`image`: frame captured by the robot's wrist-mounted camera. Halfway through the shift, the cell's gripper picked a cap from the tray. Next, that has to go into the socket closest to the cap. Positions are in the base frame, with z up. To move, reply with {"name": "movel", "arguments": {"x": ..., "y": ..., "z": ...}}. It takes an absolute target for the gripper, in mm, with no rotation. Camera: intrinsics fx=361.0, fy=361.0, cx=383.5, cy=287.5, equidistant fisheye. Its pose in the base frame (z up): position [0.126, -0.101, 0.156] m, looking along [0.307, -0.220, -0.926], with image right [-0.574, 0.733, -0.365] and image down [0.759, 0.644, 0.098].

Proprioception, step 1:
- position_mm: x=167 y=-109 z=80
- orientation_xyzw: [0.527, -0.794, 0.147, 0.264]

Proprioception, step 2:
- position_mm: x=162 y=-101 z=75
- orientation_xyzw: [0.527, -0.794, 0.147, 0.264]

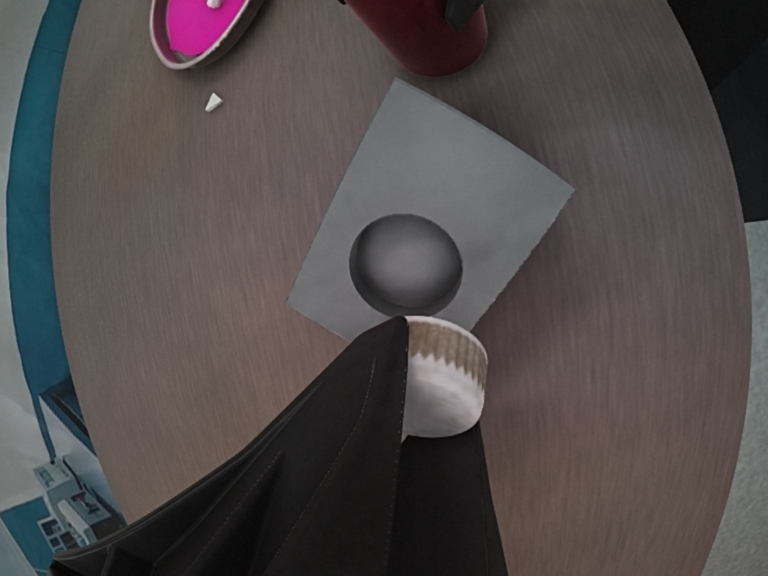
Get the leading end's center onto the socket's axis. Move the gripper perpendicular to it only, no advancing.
{"name": "movel", "arguments": {"x": 160, "y": -114, "z": 80}}
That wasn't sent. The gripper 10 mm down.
{"name": "movel", "arguments": {"x": 162, "y": -101, "z": 65}}
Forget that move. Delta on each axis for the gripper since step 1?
x=-5 y=8 z=-5
